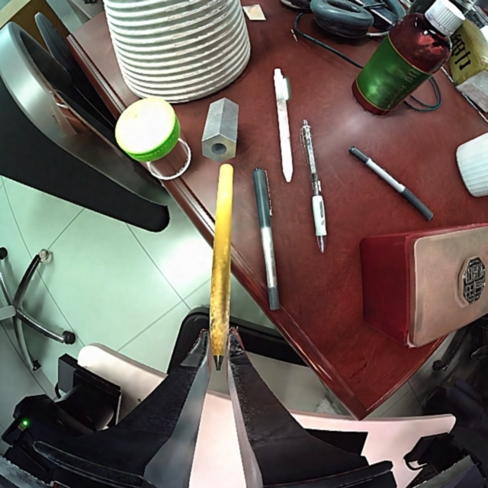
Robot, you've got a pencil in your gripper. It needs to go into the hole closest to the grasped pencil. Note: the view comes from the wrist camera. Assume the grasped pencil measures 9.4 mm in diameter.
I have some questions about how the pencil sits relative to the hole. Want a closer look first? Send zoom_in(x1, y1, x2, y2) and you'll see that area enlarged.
zoom_in(180, 110, 290, 220)
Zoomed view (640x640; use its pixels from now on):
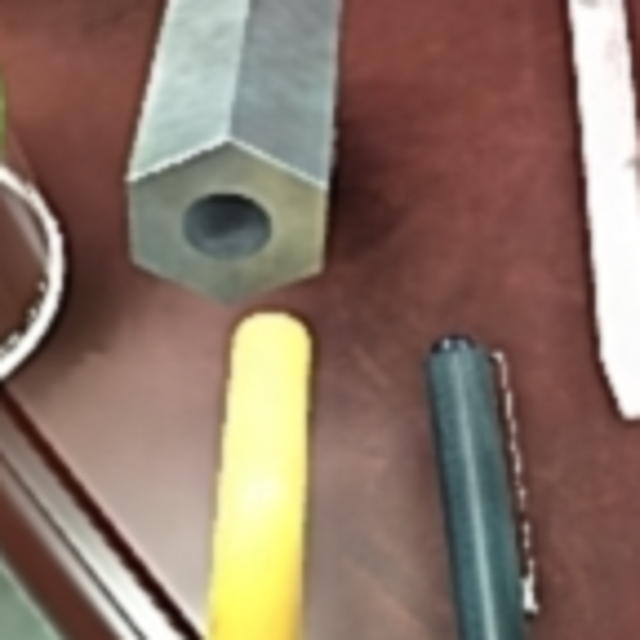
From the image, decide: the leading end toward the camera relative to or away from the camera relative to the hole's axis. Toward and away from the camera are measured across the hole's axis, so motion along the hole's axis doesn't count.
away
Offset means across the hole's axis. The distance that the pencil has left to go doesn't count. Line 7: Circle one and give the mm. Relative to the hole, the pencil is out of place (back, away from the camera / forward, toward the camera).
Back, away from the camera, 14 mm
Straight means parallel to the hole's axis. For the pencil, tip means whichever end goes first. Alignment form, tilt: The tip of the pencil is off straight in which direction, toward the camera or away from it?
The tip is off straight by 8.7° away from the camera.
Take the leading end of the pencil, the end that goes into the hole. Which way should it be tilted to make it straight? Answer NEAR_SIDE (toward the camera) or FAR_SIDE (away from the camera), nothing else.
NEAR_SIDE
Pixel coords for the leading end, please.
[271, 343]
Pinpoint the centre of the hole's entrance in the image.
[226, 226]
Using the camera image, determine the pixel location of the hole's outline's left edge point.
[181, 223]
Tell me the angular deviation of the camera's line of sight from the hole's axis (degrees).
40.7 degrees
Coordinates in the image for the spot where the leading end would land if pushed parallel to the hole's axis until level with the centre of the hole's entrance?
[274, 313]
